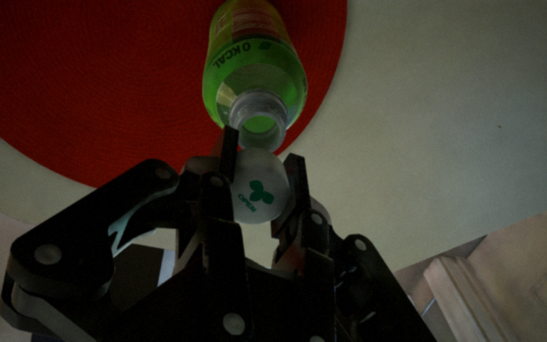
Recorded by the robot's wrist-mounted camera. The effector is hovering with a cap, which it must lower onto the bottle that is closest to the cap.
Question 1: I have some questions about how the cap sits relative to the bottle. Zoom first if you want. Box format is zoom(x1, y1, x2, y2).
zoom(180, 100, 340, 260)
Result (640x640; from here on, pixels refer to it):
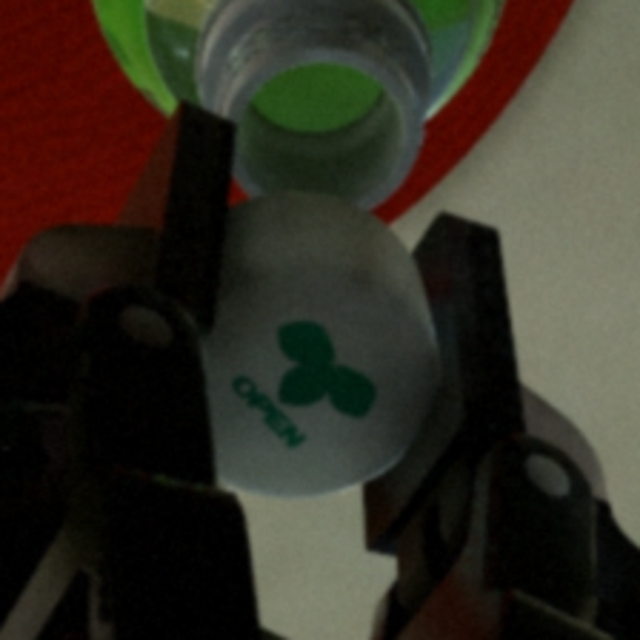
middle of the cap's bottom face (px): [290, 306]
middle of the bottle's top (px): [321, 137]
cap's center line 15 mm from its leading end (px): [299, 377]
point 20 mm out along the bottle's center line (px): [332, 214]
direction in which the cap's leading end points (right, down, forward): [-0.10, -0.48, 0.87]
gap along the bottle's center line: 33.5 mm
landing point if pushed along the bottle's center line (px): [278, 167]
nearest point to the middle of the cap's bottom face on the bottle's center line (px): [339, 274]
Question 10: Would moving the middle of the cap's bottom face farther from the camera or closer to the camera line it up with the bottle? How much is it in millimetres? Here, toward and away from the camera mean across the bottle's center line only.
closer, 3.6 mm
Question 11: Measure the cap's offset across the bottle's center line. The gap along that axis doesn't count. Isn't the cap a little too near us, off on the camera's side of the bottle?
No
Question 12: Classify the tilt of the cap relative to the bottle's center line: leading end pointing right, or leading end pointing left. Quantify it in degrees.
left, 1°
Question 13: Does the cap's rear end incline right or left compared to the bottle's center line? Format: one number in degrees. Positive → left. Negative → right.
-1
